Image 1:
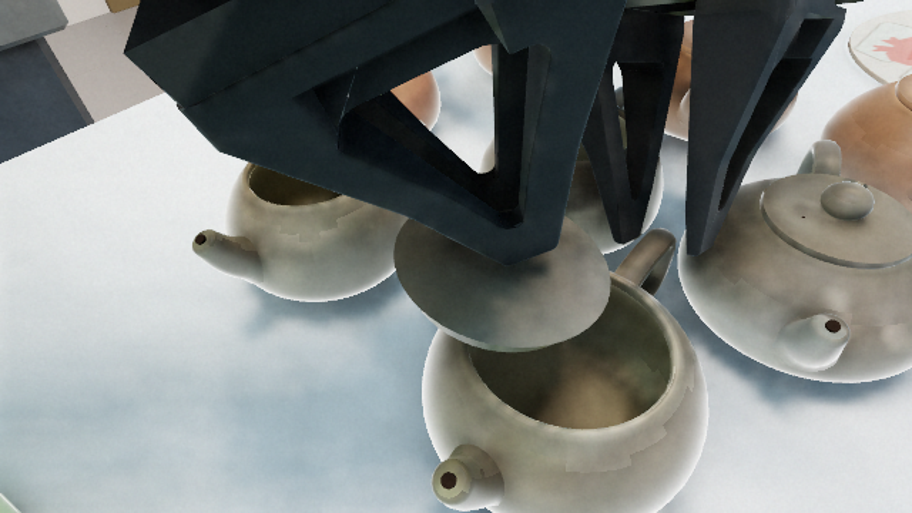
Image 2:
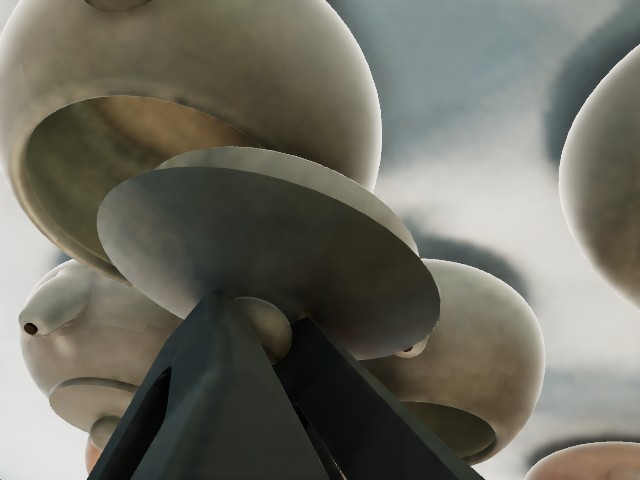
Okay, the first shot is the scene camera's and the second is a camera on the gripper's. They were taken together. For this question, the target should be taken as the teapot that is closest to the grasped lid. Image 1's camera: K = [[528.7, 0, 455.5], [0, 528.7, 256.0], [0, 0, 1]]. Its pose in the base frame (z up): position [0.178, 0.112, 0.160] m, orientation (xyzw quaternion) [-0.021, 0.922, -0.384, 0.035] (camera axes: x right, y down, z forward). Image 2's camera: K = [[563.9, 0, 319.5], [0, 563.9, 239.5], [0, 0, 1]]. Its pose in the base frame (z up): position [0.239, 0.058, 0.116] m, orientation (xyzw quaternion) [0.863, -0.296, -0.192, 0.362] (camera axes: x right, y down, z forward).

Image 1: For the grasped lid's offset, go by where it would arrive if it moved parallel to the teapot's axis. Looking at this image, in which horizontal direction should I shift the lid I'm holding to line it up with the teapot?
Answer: To the right.
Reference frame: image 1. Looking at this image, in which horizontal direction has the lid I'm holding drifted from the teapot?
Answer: To the left.
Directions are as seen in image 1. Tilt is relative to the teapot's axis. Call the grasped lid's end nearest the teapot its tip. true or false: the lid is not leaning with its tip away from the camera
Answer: true
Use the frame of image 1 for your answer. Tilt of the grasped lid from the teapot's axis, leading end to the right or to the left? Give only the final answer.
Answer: left
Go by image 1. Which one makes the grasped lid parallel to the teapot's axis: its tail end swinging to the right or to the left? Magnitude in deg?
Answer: 10° left
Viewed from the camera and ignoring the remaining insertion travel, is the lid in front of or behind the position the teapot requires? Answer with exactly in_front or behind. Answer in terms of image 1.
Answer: behind
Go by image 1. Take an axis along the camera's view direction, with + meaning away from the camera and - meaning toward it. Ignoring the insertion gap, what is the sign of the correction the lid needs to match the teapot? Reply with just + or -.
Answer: -
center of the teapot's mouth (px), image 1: (567, 336)
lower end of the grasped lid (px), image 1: (497, 279)
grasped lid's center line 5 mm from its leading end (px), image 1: (500, 267)
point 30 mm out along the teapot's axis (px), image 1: (580, 257)
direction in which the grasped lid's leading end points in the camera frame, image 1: [-0.12, 0.72, 0.69]
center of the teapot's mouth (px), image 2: (164, 213)
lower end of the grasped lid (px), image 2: (278, 245)
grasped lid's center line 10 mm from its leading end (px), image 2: (262, 293)
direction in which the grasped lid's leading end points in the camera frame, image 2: [0.22, -0.81, 0.55]
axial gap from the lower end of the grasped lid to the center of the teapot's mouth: 6.9 mm
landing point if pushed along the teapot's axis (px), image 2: (284, 217)
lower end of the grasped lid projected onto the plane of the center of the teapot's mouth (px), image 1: (497, 295)
